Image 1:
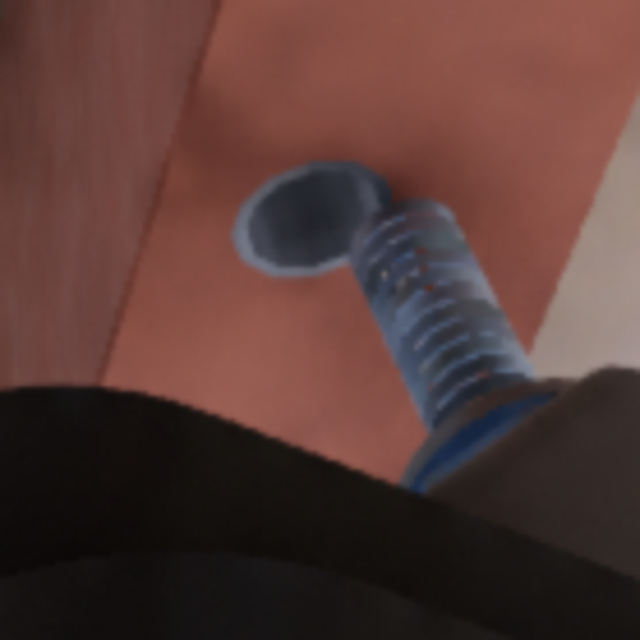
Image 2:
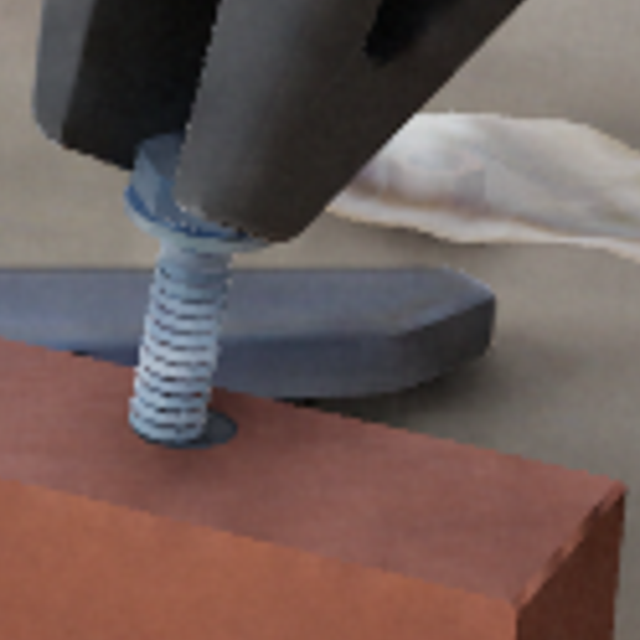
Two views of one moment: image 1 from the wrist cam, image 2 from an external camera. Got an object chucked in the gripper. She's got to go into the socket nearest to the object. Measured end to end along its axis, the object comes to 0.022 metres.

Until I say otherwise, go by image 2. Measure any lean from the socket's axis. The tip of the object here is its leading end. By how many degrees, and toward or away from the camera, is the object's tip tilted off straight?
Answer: 4 degrees, away from the camera.

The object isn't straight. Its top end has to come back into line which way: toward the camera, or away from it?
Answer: away

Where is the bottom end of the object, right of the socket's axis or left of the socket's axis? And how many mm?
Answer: left, 1.4 mm

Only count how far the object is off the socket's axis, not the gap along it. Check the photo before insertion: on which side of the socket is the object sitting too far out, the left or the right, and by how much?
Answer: The left, 1.4 mm

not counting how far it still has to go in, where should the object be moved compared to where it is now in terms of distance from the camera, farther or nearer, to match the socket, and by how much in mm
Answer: farther, 3.8 mm

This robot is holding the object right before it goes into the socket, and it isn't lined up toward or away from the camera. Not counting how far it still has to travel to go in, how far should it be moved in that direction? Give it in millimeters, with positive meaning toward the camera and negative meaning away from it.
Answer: -3.8 mm

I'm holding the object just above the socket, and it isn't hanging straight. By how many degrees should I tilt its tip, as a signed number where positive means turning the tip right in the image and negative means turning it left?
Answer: 7°

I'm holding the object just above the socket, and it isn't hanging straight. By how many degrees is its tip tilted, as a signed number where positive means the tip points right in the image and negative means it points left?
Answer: -7°

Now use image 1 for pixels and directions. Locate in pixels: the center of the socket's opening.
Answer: (313, 220)

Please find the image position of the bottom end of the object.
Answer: (403, 244)

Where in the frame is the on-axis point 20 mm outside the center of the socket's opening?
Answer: (419, 541)

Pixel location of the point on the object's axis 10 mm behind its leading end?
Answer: (468, 377)

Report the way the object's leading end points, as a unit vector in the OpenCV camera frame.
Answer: [-0.36, -0.50, 0.79]

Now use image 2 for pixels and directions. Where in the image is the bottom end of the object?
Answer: (166, 422)

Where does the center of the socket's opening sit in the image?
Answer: (184, 427)

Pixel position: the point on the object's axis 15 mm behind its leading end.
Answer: (199, 242)

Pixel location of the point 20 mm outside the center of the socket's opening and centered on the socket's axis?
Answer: (197, 179)

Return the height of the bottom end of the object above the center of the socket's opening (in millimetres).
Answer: 2.1 mm

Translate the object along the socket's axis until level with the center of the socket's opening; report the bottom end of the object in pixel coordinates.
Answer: (165, 447)

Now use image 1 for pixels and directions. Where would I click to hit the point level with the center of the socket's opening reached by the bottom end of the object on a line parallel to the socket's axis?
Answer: (392, 214)
